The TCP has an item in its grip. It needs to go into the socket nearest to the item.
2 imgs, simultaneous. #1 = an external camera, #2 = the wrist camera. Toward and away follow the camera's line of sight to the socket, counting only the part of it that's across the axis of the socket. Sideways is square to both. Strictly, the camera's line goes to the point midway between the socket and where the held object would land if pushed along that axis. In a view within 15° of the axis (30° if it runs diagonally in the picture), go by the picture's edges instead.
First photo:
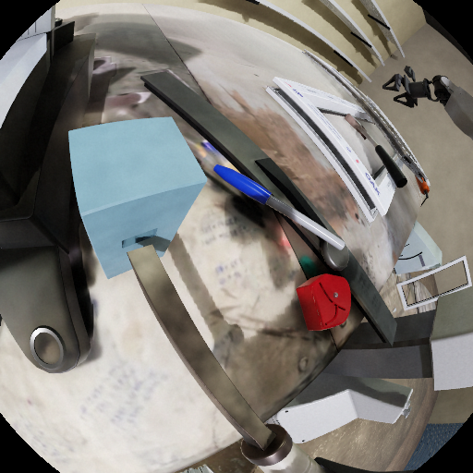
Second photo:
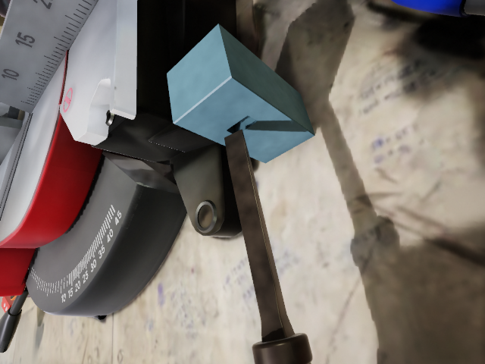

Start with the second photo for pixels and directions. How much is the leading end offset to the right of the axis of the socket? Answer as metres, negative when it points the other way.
-0.0050
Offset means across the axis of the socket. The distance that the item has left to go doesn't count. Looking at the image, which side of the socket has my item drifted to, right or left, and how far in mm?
Left, 5.0 mm
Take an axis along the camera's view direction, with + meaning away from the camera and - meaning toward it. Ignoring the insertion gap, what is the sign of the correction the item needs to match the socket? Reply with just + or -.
+
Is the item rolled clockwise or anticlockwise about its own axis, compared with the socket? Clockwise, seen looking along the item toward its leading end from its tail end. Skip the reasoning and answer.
Clockwise
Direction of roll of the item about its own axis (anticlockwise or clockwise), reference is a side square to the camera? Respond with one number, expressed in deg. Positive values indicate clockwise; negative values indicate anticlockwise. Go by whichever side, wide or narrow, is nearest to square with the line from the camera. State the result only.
-23
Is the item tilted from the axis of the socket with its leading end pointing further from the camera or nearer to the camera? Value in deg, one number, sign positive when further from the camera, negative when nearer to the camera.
-1
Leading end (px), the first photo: [139, 248]
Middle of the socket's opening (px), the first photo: [139, 238]
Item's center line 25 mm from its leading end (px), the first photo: [172, 316]
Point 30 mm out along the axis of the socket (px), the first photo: [175, 312]
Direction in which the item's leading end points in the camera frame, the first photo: [-0.48, -0.87, 0.13]
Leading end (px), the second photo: [233, 133]
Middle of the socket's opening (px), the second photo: [241, 125]
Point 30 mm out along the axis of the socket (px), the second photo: [254, 179]
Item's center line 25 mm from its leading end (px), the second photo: [243, 180]
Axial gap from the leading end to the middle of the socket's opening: 0.0053 m
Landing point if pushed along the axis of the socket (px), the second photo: [231, 124]
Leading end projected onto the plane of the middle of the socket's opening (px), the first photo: [134, 234]
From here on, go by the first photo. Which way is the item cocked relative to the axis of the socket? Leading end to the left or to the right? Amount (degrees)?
1 deg right
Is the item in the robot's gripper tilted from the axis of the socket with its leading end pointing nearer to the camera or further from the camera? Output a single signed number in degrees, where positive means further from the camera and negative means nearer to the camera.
0
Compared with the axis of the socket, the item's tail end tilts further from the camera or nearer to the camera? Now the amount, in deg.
0 deg
